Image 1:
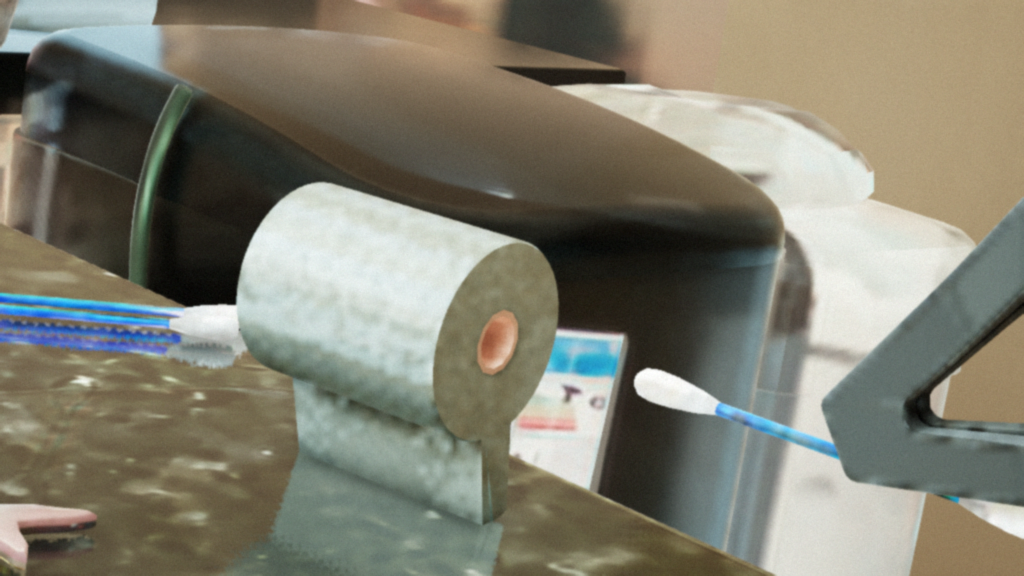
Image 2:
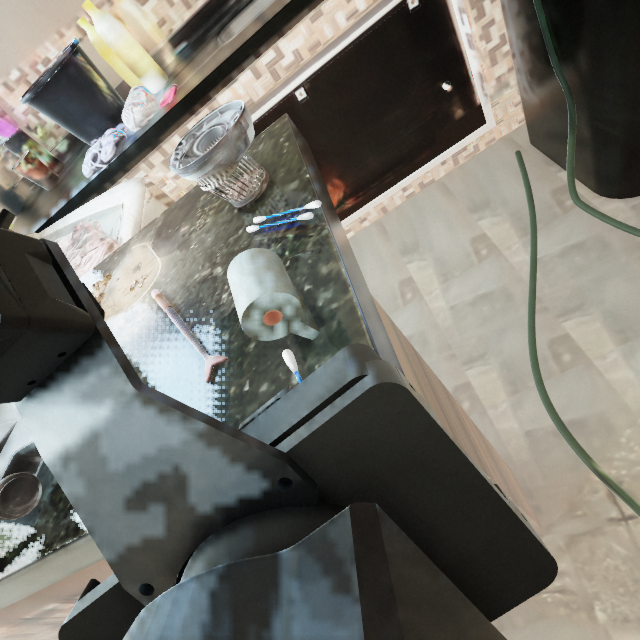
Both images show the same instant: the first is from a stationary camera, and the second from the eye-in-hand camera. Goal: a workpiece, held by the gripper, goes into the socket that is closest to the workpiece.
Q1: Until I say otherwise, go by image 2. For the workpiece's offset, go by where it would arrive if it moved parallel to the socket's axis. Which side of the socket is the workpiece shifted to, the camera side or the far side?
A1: The camera side, 1.7 mm.
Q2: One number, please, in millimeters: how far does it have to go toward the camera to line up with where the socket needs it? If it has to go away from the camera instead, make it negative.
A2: -1.7 mm
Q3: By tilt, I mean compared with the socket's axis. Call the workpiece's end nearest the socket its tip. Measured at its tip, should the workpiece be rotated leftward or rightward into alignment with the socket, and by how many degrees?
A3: Rightward, 4.1°
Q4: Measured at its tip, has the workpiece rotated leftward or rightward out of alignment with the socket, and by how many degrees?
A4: Leftward, 4.1°
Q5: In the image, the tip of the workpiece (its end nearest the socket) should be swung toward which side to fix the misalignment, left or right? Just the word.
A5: right
